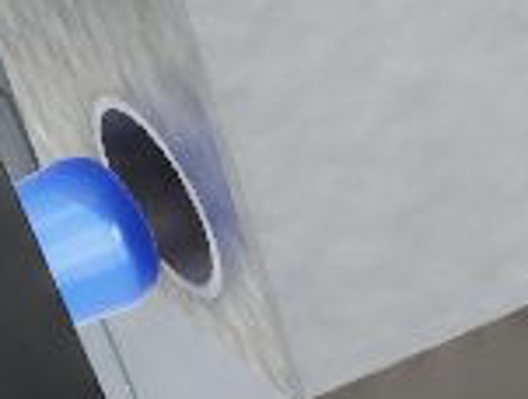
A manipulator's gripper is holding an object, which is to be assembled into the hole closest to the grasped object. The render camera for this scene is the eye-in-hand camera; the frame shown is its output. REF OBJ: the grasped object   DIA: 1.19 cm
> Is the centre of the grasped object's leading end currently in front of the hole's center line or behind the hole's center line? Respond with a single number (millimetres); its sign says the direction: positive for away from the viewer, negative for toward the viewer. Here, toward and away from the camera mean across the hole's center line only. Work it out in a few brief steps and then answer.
Leading end at (126,218), hole at (154,197)
Gap along the axis ≈ 1.5 mm
Pushed straight in, it lands at (145,209)
Its miss has a component of 13.4 px away from the viewer
Scale that way ≈ 4.23 px/mm
Offset = 13.4 / 4.23 = 3.2 mm
=> 3.2

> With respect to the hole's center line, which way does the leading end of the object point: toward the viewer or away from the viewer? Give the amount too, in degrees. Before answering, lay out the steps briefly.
If it were straight, the object would be seen about 75° from end-on
It's seen about 75° from end-on
Its back end leans 75 - 75 = 0°
=> 0°

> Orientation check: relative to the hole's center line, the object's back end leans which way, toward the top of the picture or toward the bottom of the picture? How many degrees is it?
1° up
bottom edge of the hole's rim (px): (204,286)
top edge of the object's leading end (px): (89,149)
